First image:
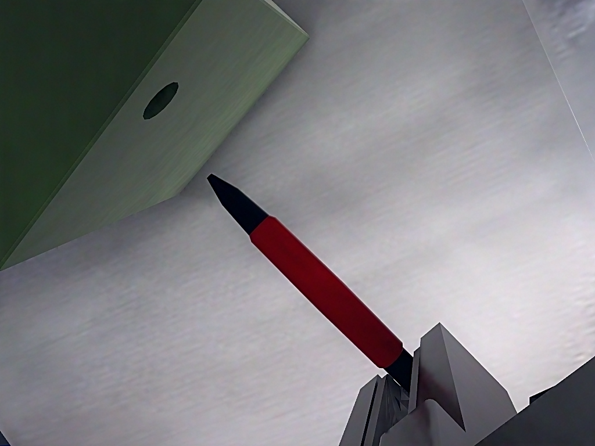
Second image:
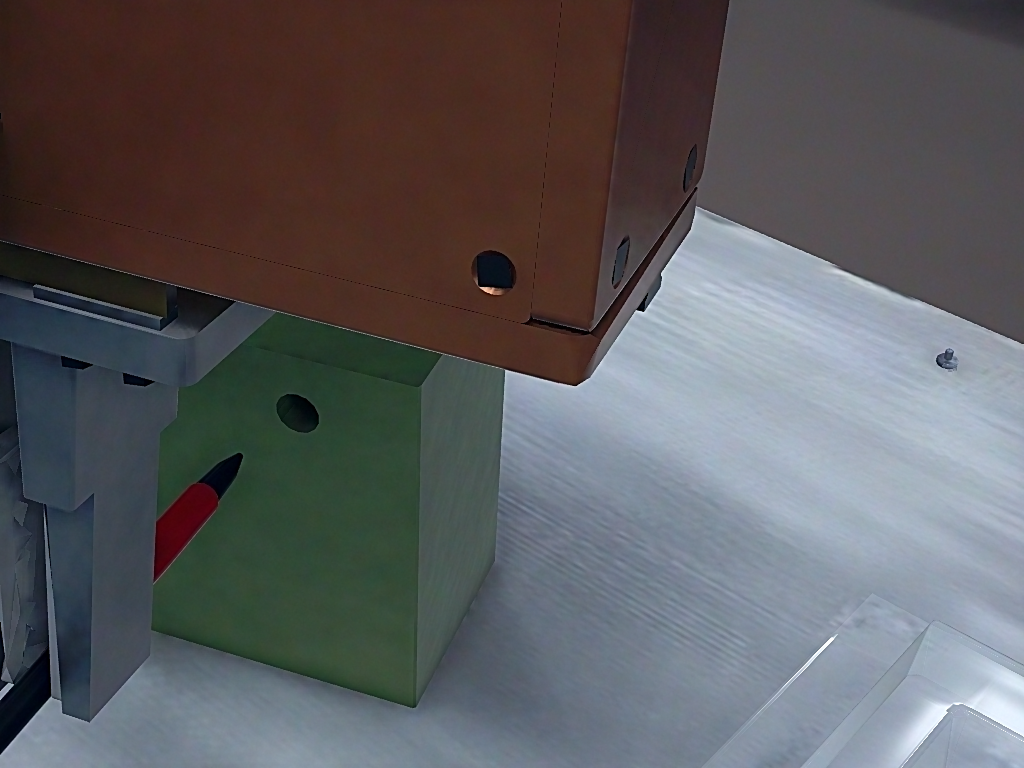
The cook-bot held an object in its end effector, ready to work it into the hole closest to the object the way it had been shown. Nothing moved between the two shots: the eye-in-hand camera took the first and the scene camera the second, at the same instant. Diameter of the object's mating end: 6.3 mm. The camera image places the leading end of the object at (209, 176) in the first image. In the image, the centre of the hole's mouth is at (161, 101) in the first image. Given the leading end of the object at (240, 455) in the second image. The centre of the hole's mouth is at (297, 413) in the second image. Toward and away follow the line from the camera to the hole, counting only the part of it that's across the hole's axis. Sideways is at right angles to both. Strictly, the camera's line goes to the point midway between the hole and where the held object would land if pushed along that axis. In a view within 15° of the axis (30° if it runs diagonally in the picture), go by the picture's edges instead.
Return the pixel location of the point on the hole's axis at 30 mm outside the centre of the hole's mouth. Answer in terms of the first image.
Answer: (291, 222)
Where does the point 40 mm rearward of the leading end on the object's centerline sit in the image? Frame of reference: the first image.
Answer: (375, 340)
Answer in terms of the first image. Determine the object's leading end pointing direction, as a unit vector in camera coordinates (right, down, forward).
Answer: [-0.71, -0.70, 0.00]
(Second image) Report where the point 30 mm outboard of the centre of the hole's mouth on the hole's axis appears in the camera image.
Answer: (217, 516)
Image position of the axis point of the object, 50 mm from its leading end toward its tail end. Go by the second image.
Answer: (74, 642)
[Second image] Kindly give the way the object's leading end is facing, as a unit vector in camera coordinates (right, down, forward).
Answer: [0.35, -0.51, 0.79]
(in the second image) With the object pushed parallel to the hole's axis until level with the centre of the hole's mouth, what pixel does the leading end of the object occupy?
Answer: (277, 409)
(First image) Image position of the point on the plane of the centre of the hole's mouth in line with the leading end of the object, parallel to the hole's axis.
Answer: (147, 118)
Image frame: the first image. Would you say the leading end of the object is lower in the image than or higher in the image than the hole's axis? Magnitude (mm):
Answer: lower, 3.7 mm
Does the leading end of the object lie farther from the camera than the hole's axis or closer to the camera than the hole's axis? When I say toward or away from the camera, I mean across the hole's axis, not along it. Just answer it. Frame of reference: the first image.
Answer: farther
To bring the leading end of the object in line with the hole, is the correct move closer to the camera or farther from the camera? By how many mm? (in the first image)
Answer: closer, 1.4 mm
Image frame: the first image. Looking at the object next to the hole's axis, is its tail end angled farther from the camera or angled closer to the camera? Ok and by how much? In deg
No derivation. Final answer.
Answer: closer, 1.2°
